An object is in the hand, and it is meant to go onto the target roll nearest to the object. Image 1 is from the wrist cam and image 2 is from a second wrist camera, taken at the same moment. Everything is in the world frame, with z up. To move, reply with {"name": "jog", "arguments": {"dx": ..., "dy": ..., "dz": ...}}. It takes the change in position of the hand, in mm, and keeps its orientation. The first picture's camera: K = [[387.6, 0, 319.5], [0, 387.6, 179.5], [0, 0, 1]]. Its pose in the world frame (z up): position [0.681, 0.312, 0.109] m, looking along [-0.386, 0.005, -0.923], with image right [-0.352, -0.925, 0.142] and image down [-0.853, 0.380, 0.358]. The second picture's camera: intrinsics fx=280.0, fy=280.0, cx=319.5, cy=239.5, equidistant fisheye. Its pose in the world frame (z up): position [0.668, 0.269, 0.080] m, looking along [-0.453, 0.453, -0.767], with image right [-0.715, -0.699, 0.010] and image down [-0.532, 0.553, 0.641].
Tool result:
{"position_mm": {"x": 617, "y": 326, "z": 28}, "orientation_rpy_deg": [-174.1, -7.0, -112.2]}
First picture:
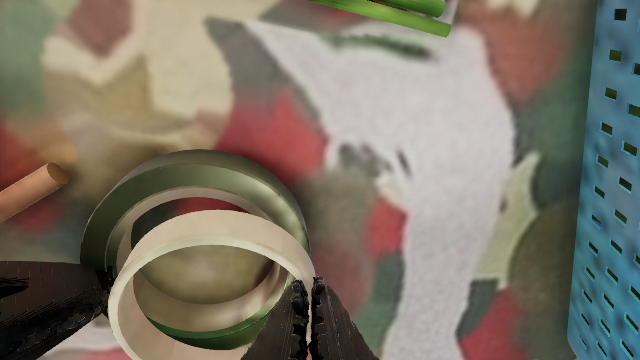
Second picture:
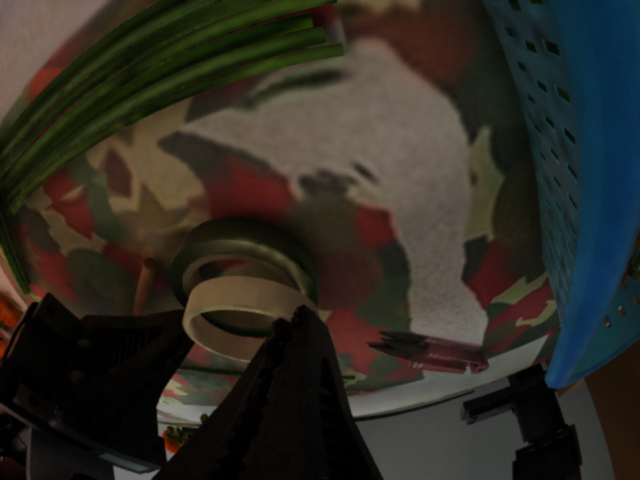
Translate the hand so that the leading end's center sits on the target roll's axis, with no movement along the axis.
{"name": "jog", "arguments": {"dx": 4, "dy": 6, "dz": 0}}
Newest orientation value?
[-174.1, -7.0, -112.2]
